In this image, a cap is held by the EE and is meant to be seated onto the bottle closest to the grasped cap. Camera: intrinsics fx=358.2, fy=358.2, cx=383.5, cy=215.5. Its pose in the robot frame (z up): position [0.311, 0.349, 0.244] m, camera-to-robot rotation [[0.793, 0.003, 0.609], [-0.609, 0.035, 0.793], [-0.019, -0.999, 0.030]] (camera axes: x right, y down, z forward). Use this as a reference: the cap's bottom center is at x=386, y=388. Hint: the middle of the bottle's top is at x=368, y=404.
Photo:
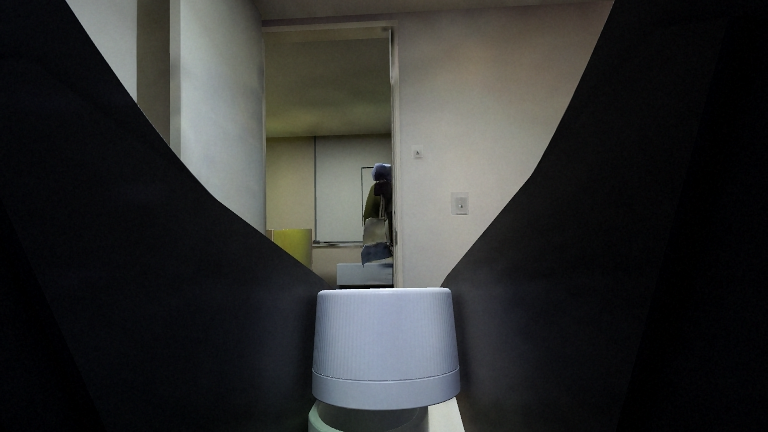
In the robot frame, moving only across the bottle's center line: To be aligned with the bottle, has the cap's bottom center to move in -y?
No
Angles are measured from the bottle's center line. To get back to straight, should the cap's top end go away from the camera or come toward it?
Toward
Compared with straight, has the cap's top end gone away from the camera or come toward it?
Away
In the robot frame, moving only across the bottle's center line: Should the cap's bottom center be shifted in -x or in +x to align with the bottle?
-x
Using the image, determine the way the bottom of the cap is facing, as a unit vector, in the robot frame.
[-0.11, -0.15, -0.98]
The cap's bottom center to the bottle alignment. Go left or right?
Left
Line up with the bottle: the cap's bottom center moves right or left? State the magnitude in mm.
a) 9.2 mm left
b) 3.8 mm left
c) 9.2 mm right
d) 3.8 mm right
b
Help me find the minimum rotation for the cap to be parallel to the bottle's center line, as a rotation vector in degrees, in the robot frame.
[8, -6, 0]
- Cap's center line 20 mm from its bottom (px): x=384, y=291
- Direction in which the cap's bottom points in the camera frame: [0.02, 0.98, -0.21]
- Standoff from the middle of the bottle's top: 3.3 mm
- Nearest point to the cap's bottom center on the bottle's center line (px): x=368, y=388
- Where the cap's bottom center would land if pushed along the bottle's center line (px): x=386, y=403
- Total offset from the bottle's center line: 3.8 mm
